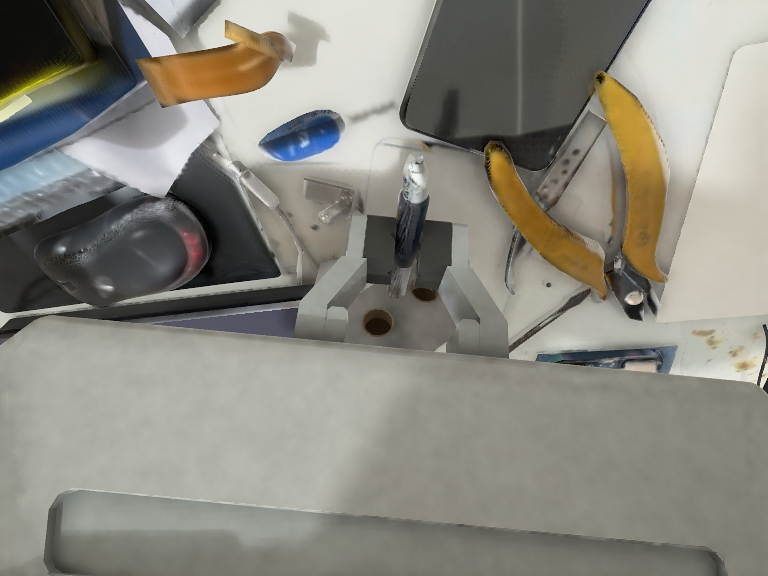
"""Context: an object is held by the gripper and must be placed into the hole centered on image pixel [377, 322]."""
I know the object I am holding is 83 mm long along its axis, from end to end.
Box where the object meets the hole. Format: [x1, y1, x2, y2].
[310, 240, 440, 370]
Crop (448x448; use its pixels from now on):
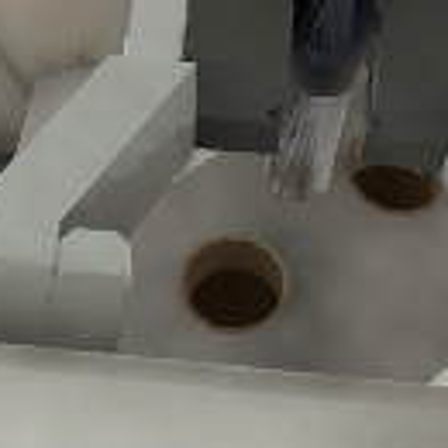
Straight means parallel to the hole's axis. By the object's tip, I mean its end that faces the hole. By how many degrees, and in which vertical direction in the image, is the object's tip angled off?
8° down
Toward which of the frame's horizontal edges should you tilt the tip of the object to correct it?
Toward the top edge
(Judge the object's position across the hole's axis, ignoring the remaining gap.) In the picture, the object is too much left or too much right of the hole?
Too much right
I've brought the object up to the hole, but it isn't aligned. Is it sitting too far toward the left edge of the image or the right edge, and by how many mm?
The right edge, 7.9 mm
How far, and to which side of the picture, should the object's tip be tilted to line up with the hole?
2° to the right
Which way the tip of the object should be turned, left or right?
It should be turned to the right.
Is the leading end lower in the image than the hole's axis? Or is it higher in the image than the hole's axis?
higher
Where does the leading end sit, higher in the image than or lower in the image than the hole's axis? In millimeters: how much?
higher, 10.2 mm
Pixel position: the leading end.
(296, 177)
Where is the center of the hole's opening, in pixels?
(233, 283)
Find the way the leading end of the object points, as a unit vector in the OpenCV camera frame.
[-0.03, 0.42, 0.91]
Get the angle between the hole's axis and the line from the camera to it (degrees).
12°
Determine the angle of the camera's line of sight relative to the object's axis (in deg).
24°
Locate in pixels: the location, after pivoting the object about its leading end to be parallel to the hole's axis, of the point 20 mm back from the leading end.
(302, 126)
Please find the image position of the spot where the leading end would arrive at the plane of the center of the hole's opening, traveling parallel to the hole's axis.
(293, 207)
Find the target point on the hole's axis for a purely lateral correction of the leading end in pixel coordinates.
(232, 258)
